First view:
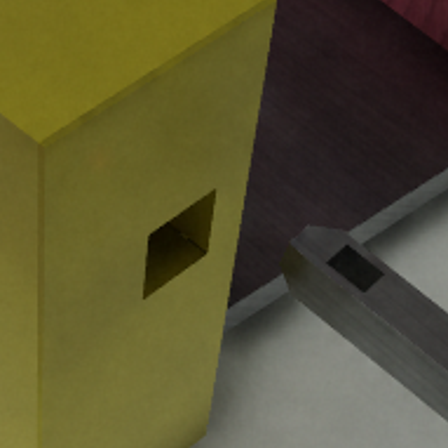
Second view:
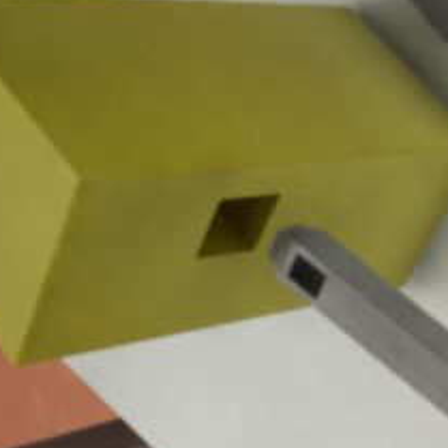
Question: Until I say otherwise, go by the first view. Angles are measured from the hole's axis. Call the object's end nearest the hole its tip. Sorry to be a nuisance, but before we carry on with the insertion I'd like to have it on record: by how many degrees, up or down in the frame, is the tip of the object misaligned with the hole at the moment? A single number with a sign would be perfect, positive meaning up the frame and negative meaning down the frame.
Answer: +2°

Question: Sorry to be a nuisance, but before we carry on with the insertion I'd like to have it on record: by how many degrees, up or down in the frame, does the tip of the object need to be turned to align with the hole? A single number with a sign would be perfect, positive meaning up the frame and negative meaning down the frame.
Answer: -2°

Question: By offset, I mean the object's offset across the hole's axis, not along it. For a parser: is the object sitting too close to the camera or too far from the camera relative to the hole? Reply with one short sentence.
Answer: It is too far from the camera.

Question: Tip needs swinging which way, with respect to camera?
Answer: Away from the camera.

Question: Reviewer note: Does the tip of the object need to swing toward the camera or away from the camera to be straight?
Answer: The tip needs to swing 10° away from the camera.

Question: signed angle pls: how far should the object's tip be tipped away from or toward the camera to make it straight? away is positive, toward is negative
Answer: +10°

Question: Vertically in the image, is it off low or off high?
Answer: High

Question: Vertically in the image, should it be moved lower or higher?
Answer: Lower
